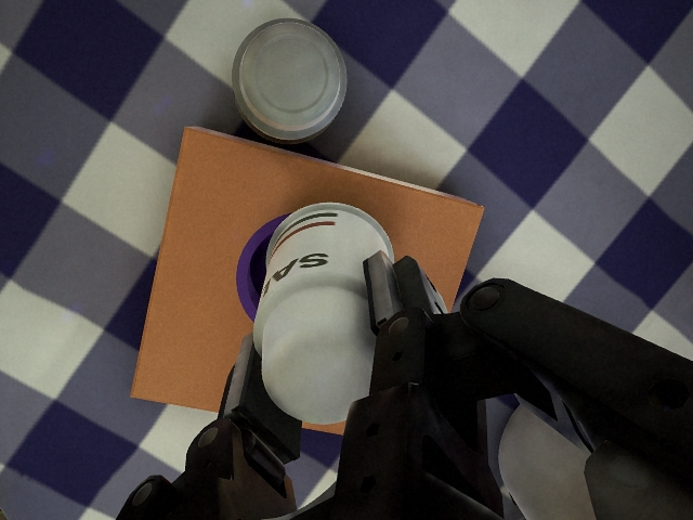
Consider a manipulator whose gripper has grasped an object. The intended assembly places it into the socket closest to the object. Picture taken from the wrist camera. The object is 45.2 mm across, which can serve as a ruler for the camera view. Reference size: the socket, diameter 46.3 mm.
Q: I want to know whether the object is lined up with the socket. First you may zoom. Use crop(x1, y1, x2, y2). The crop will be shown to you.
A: crop(80, 60, 480, 460)
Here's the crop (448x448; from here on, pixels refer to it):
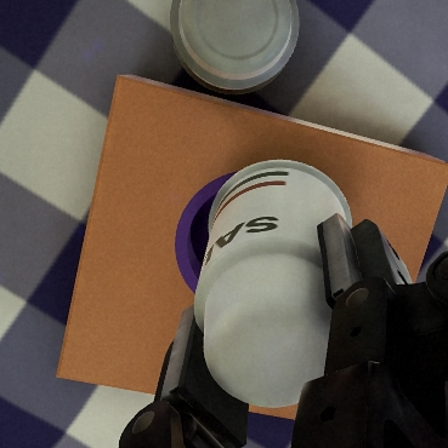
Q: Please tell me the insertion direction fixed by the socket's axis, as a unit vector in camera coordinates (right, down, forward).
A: [-0.12, -0.24, 0.96]
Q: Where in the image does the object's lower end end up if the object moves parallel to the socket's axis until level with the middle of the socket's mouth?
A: [275, 211]
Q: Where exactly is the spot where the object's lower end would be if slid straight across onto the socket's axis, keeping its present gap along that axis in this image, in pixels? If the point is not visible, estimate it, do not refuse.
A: [256, 263]
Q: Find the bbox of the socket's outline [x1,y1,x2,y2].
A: [187, 181, 318, 306]
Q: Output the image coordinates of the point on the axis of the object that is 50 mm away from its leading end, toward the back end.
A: [274, 308]
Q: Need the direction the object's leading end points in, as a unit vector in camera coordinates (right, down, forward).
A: [0.00, -0.40, 0.92]
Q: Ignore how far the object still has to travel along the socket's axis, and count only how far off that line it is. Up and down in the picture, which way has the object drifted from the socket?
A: Up
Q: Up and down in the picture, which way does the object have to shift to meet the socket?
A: Down
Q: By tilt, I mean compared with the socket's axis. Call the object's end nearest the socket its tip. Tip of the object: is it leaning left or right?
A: Right.
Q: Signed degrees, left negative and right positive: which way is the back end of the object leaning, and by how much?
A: -7°
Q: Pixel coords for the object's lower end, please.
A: [280, 226]
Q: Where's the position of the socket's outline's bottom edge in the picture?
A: [254, 307]
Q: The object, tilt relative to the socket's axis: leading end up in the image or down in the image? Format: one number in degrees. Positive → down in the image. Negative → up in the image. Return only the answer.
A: -9
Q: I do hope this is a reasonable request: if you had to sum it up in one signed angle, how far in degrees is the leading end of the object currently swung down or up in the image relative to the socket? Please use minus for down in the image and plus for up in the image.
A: +9°
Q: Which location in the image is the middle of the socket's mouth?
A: [253, 245]
